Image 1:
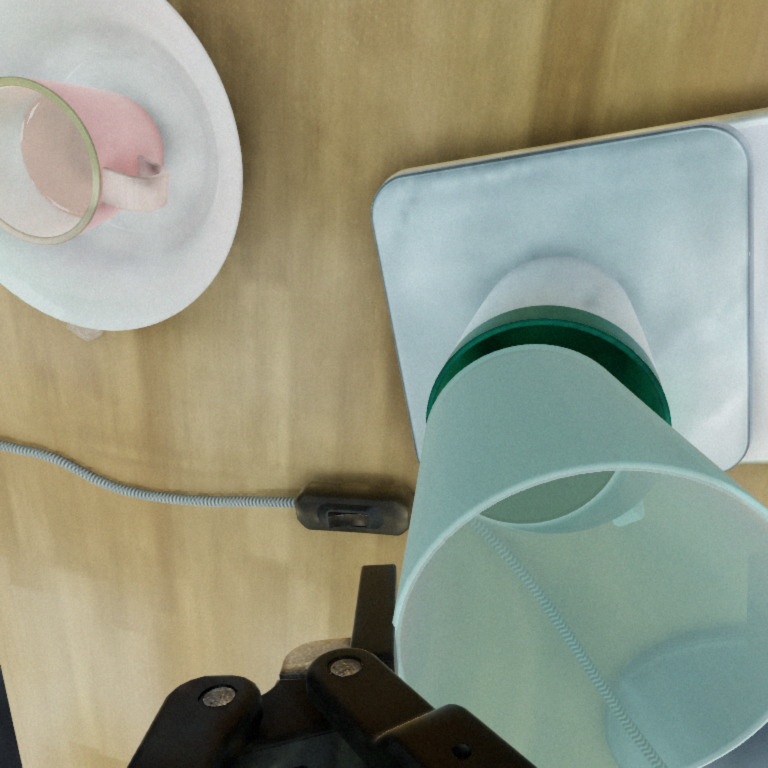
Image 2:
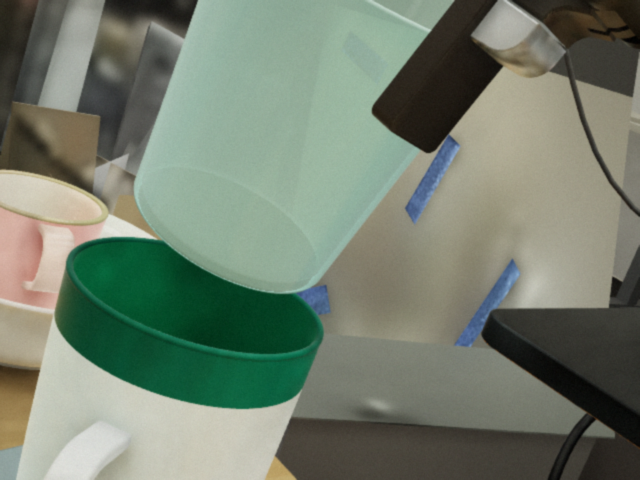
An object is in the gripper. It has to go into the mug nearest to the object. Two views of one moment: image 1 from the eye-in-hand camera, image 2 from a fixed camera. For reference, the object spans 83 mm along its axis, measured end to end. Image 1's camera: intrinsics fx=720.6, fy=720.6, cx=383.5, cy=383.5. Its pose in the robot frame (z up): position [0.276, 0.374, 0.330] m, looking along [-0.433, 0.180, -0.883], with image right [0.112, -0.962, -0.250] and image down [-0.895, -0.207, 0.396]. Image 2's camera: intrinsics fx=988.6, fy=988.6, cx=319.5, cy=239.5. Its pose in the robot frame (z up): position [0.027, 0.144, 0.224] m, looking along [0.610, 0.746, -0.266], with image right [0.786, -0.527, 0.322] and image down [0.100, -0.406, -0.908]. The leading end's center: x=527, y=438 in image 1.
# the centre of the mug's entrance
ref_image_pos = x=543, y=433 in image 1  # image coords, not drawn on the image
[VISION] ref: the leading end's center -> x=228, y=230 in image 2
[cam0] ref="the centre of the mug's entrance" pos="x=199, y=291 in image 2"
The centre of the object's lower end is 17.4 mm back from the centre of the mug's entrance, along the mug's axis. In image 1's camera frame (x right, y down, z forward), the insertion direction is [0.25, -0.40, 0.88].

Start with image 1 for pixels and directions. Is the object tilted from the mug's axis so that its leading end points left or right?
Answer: Left
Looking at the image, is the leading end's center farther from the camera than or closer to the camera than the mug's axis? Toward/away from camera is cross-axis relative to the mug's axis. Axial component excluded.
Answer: Closer
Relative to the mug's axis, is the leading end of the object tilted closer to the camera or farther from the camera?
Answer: Farther
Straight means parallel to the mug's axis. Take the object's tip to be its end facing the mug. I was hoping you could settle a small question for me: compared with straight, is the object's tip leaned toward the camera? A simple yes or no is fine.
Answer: No
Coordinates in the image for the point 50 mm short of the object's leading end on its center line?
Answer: x=563, y=542
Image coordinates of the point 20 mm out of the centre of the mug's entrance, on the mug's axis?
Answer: x=539, y=465
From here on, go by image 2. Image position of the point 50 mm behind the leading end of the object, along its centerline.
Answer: x=310, y=79
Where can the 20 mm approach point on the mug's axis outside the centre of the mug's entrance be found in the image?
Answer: x=220, y=226
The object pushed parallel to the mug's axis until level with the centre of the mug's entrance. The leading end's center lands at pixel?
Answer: x=210, y=285
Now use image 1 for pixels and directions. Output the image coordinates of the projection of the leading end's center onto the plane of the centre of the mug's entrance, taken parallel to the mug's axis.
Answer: x=531, y=412
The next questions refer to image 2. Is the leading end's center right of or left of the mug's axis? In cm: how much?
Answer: Right, 0.3 cm
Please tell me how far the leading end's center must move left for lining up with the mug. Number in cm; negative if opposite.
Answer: 0.3
